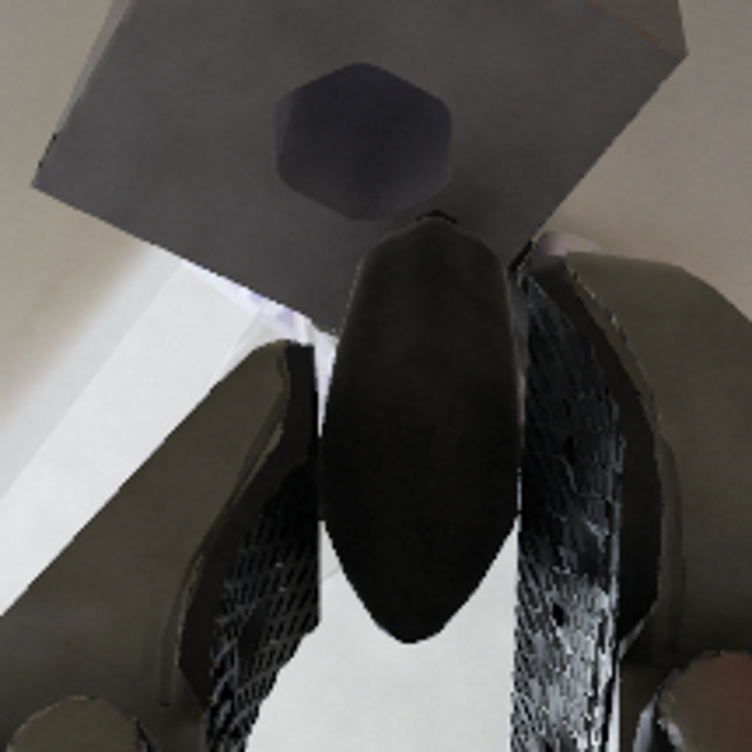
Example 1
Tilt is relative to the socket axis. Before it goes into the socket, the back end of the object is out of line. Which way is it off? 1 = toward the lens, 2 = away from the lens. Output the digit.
1

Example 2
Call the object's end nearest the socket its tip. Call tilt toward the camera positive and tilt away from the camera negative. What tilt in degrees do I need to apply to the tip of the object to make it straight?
+5°

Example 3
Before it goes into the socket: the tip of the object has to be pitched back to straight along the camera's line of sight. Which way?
Toward the lens

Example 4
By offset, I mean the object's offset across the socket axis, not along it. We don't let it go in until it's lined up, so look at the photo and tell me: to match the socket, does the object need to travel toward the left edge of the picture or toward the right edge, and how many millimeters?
Toward the left edge, 9.1 mm

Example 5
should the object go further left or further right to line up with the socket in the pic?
further left

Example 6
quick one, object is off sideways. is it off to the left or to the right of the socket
to the right

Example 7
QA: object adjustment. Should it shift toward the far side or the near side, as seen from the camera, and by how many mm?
Near side, 8.7 mm
